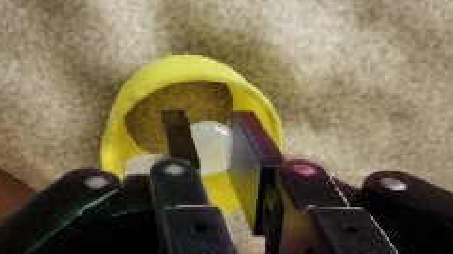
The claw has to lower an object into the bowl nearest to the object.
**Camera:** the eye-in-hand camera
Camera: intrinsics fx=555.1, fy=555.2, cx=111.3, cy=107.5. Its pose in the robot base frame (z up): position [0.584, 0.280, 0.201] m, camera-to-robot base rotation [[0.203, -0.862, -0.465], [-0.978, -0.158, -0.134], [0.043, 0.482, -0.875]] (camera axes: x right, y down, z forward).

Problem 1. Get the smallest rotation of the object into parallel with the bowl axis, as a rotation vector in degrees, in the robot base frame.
[1, 2, 0]
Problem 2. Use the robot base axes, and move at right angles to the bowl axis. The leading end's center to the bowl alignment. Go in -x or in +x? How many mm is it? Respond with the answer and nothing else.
7 mm -x
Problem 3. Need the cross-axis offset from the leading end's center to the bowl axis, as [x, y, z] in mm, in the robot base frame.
[-6.9, 1.7, 0.0]
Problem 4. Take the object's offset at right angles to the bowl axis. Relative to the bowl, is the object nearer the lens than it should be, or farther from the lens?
Nearer
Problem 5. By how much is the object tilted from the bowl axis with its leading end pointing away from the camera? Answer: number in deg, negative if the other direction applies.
-1
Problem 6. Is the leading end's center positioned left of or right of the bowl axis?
Right
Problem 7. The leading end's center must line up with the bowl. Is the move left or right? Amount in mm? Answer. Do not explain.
5 mm left
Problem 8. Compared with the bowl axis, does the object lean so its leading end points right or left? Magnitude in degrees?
2 deg right
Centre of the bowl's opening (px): (192, 155)
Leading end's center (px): (204, 142)
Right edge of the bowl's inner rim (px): (274, 130)
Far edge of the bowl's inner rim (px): (212, 216)
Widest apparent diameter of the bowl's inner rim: 167 px
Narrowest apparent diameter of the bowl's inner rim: 137 px
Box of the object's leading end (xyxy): [175, 118, 233, 165]
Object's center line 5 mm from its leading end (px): (207, 152)
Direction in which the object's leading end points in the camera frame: [-0.01, -0.51, 0.86]
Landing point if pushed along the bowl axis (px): (203, 138)
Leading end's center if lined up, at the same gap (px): (193, 159)
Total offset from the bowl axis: 7 mm
